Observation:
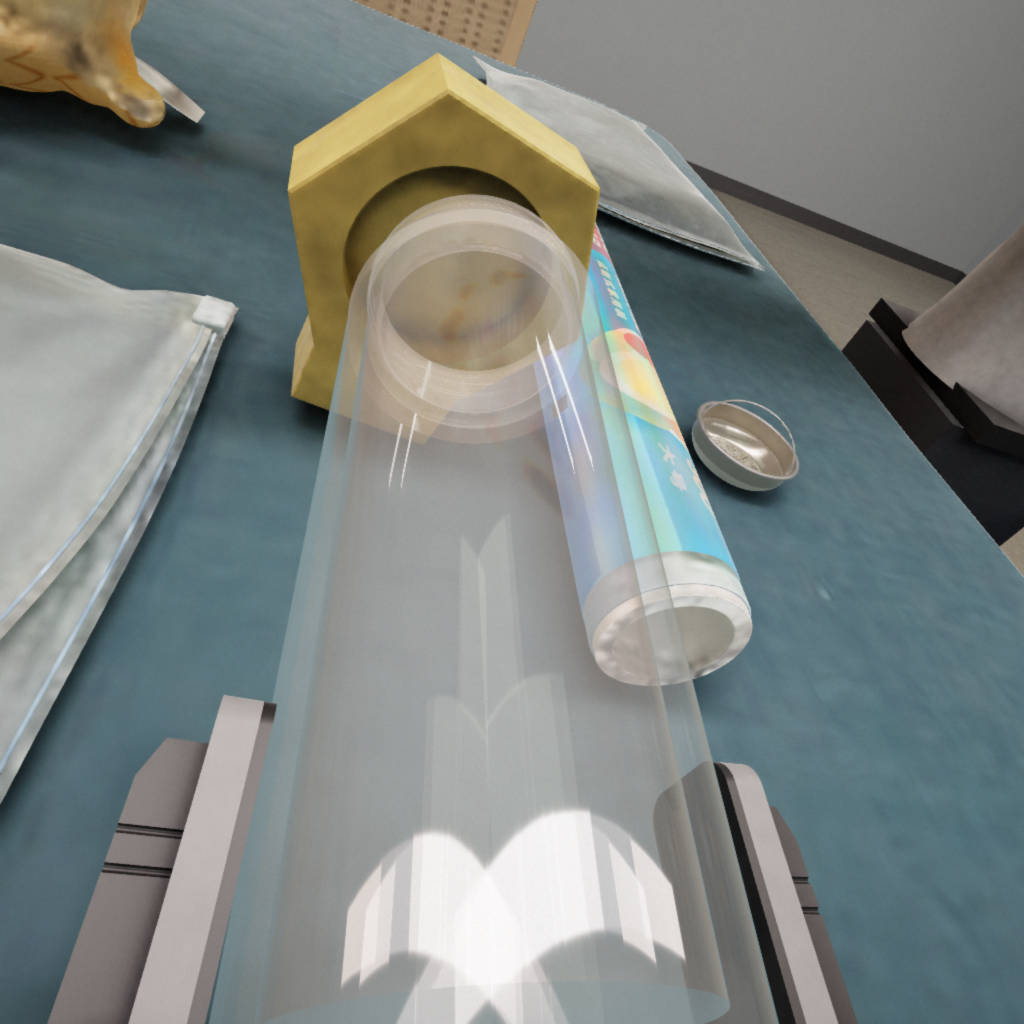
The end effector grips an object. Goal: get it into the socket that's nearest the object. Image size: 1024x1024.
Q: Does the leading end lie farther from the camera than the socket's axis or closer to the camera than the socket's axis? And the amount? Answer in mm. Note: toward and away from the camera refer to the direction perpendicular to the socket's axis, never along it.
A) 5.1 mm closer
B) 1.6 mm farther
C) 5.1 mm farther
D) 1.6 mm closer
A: C
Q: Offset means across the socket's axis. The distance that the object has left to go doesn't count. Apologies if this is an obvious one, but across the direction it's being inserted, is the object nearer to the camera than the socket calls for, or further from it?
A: further
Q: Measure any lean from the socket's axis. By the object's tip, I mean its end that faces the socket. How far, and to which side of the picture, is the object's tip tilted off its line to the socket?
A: 6° to the right
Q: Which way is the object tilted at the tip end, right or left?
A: Right
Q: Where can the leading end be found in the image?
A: [474, 294]
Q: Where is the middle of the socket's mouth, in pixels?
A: [449, 274]
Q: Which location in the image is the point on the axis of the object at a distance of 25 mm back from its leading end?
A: [475, 342]
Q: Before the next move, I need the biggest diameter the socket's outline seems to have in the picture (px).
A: 210
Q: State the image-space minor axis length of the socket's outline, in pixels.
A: 195
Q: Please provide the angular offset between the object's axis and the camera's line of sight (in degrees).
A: 30
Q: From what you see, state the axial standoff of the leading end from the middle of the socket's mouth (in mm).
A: 4.2
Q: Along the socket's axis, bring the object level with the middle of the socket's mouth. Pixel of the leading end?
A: [472, 286]
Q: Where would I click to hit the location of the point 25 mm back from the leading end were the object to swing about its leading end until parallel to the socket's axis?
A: [485, 342]
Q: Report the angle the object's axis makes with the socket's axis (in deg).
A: 6
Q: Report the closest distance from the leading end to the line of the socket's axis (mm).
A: 7.8
